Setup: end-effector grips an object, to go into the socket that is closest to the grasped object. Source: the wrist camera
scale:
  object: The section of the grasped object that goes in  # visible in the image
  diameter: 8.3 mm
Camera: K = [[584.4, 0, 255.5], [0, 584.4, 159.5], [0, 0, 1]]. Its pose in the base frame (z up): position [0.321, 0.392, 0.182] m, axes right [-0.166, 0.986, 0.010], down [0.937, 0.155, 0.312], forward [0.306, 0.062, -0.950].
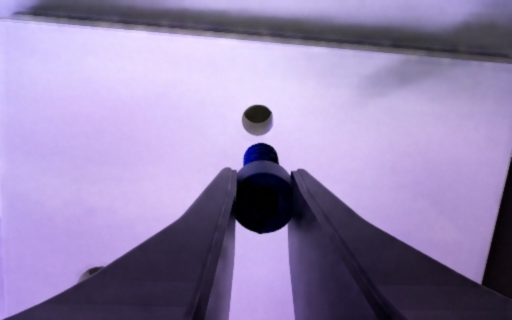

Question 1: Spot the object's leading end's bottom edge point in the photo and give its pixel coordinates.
[260, 175]
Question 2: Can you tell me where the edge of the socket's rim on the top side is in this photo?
[258, 104]
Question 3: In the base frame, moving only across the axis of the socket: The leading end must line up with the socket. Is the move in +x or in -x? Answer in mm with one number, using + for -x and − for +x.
2
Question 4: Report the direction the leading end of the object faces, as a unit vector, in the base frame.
[-0.01, 0.01, -1.00]
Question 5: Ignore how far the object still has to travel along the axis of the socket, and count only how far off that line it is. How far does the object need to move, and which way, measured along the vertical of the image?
2 mm toward the top
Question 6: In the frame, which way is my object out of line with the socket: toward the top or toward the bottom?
bottom
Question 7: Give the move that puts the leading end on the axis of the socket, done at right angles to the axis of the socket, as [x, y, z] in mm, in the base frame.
[-1.5, -0.5, 0.0]
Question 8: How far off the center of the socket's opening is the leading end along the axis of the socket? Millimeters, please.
Hard to tell from nearly end-on: roughly 16 to 34 mm. A side view would settle it.
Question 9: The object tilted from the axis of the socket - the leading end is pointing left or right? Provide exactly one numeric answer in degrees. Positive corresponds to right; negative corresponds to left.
1
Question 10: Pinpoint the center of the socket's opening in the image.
[258, 120]
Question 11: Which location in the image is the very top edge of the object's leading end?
[260, 141]
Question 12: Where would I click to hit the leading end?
[260, 158]
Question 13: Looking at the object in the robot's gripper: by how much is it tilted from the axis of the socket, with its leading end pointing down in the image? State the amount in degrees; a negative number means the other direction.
0
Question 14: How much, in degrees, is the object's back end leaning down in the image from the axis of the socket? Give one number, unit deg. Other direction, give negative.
0
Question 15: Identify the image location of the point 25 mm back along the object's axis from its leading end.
[261, 198]
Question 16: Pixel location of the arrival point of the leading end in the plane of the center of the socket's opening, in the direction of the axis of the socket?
[258, 125]
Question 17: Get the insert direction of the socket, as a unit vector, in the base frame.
[0.00, 0.00, -1.00]
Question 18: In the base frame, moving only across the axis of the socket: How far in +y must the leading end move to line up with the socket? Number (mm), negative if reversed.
0
